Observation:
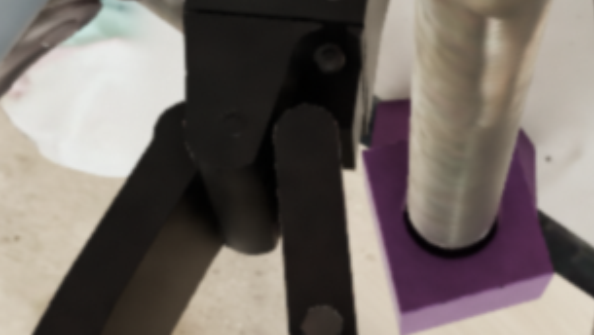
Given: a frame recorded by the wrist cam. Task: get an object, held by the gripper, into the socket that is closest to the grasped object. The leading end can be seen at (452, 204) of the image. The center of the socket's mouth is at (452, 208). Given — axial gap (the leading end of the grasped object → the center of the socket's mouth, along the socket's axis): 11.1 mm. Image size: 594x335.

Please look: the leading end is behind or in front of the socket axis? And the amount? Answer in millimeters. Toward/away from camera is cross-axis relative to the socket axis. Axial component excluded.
1.9 mm in front
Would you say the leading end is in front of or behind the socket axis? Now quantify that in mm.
1.9 mm in front
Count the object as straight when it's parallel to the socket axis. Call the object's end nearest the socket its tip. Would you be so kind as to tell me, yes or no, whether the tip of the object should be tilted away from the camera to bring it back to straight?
Yes
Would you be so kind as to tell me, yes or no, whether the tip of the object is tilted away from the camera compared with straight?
No
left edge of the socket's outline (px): (403, 200)
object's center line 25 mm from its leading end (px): (456, 177)
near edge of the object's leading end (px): (445, 248)
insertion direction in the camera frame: [-0.07, 0.46, 0.89]
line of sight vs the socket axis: 16 degrees
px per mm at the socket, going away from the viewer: 3.1
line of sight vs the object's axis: 18 degrees
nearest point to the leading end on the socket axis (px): (454, 198)
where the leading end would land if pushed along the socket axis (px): (451, 214)
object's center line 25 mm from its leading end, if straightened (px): (456, 180)
